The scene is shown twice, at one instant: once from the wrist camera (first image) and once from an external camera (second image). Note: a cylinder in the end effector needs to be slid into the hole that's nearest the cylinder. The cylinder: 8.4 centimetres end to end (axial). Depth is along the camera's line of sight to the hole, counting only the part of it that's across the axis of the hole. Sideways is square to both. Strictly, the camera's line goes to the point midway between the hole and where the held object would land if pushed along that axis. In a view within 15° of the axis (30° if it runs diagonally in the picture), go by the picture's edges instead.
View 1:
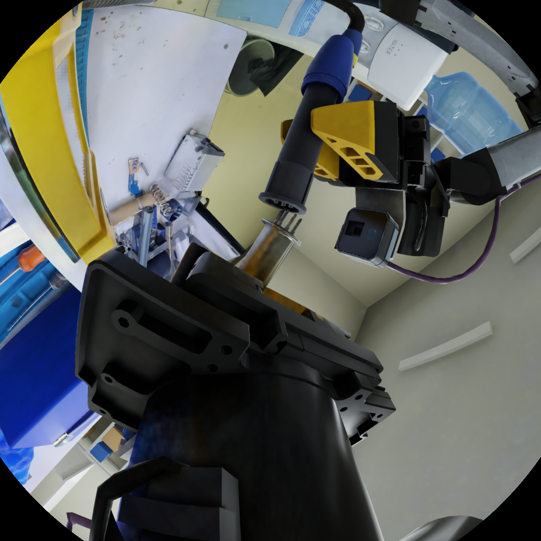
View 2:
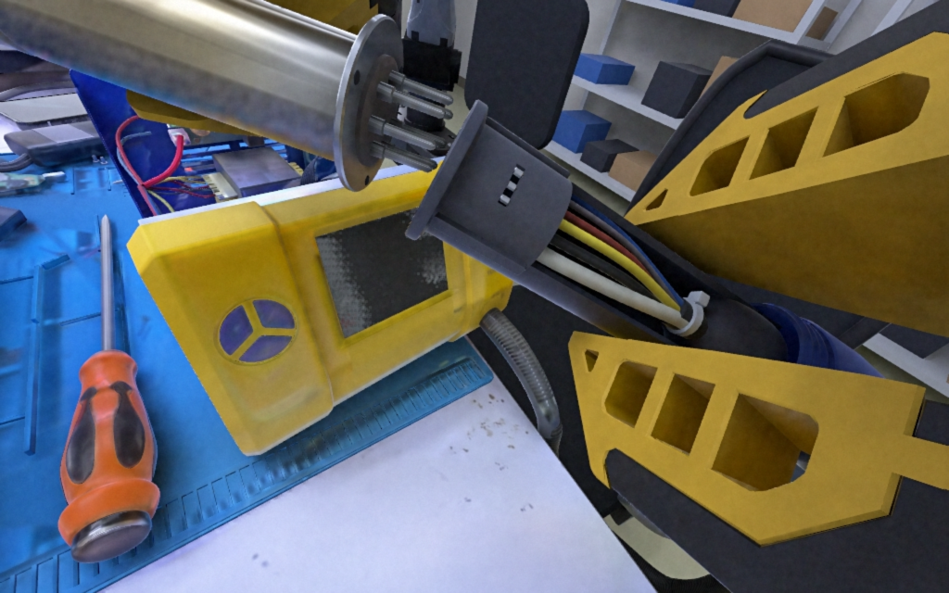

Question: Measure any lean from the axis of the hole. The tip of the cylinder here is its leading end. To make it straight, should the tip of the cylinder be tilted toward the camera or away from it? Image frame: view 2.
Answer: The tip should be tilted 7° away from the camera.
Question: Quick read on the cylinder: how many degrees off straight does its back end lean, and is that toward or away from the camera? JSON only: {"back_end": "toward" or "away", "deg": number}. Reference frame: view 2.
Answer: {"back_end": "away", "deg": 7}
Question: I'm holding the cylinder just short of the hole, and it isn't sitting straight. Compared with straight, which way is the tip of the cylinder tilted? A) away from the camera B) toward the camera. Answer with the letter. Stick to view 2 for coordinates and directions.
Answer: B
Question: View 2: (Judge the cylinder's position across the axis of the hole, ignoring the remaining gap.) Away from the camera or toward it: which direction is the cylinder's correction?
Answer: Away from the camera.
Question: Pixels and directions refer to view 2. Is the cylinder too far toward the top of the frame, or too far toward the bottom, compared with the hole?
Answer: Too far toward the top
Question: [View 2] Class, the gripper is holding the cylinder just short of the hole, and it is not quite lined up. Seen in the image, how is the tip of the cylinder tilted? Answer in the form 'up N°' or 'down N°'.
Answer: up 12°
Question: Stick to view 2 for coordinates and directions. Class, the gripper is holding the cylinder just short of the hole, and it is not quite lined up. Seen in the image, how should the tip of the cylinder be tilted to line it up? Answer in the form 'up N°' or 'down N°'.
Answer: down 12°
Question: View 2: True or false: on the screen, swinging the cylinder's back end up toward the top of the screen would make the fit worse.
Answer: False
